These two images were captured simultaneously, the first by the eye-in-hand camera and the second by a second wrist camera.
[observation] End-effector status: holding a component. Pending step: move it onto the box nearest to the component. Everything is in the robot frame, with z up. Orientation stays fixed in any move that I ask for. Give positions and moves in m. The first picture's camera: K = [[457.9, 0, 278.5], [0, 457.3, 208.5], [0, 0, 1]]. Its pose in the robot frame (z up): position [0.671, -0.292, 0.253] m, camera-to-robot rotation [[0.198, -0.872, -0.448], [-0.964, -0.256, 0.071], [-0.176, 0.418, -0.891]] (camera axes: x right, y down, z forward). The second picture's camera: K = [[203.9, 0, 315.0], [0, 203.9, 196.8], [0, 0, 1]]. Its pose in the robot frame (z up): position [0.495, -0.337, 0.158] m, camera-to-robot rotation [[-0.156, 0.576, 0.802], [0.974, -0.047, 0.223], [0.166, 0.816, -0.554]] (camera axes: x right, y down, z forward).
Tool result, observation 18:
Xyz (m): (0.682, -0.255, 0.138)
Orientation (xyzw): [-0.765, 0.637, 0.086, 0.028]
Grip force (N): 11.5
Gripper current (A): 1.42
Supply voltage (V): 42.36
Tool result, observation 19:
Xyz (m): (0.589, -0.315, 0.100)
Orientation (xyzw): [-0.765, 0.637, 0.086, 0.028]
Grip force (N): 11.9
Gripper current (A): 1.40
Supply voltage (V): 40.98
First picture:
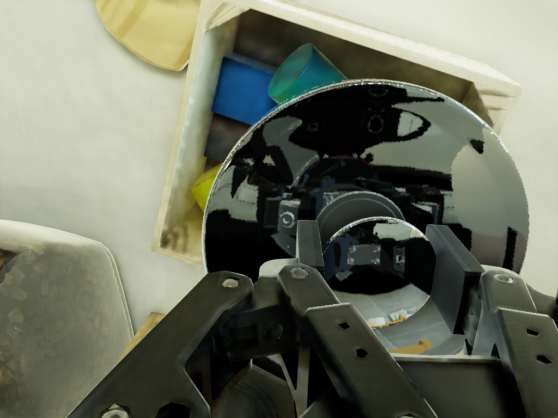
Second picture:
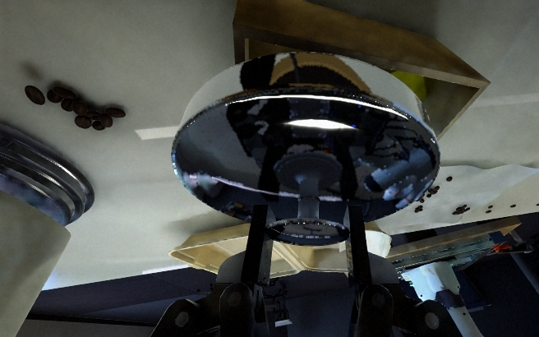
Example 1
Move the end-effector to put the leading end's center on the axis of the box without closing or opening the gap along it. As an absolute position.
(0.600, -0.289, 0.100)

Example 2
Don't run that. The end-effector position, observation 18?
(0.682, -0.255, 0.138)

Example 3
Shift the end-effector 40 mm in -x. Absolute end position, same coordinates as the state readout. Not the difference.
(0.549, -0.315, 0.100)
